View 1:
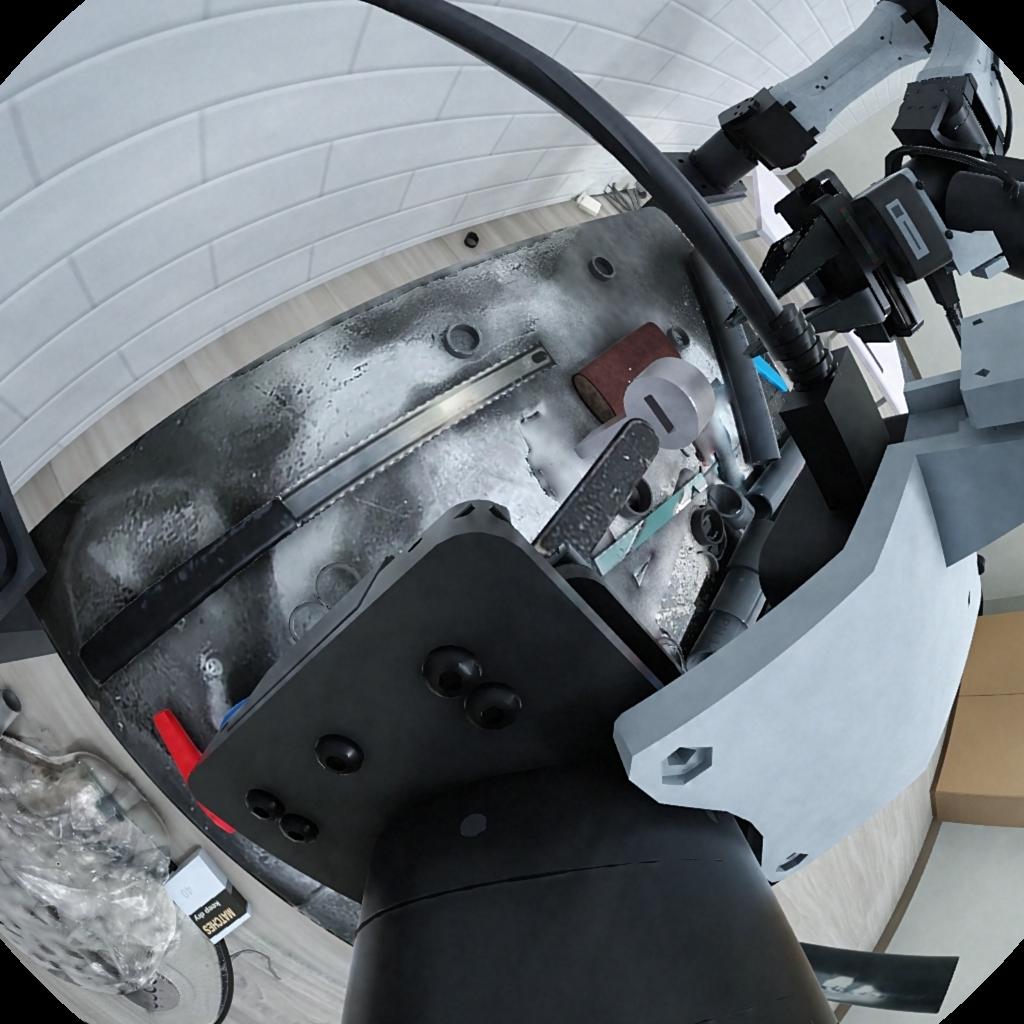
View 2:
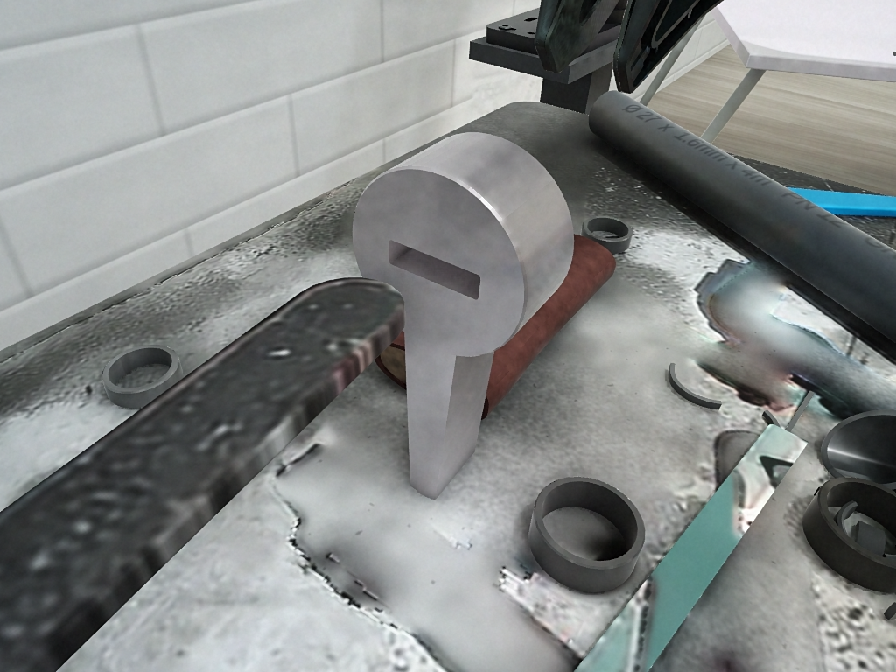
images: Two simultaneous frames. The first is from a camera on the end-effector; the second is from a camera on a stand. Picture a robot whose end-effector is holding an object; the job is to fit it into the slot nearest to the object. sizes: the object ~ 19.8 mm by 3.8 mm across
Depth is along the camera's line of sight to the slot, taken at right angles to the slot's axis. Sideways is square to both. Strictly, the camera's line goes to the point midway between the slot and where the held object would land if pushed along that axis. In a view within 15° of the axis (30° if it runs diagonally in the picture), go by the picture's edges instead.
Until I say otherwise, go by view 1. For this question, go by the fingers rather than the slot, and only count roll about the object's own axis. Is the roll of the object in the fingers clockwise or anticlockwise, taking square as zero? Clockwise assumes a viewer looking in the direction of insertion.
anticlockwise
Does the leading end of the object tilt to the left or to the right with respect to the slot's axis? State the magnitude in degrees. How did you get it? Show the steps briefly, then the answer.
Leading end at (649, 426)
50 mm back along its center line: (597, 499)
If it were straight, that would be at (588, 492)
The difference has a component of 11.1 px to the right
At about 2.56 px/mm, that's 11.1 / 2.56 = 4.3 mm
Its tail end leans asin(4.3 / 50) = 5° that way, so its leading end points to the left
Answer: left, 5°
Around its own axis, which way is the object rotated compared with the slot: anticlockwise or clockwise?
anticlockwise
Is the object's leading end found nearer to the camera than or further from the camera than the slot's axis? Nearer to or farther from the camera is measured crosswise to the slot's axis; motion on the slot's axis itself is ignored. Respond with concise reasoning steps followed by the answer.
View 1: leading end at (649, 426), slot at (660, 414)
View 2: leading end at (378, 288), slot at (432, 269)
Let g be the gap along the axis, d the offset away from view 1's camera, and s the offset to the right in view 1
s ≈ 0.2 mm
In view 1 it looks 7.7 mm out along the axis: 0.67 g + 0.74 d = 7.7
In view 2 it looks -3.3 mm across the axis (down is positive): 0.82 d + 0.57 s = -3.3
Solving: g = 16.1 mm, d = -4.2 mm
Answer: nearer
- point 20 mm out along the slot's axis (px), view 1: (640, 435)
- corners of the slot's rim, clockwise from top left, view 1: (643, 398), (651, 393), (676, 430), (668, 434)
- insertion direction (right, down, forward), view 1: [0.64, -0.62, 0.44]
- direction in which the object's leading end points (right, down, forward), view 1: [0.58, -0.68, 0.46]
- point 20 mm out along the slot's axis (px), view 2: (369, 318)
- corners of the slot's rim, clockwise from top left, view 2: (388, 238), (480, 275), (478, 300), (388, 263)
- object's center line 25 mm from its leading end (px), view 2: (288, 363)
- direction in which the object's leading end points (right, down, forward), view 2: [0.47, -0.51, 0.72]
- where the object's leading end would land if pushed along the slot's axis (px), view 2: (429, 250)
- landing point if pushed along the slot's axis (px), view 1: (664, 409)
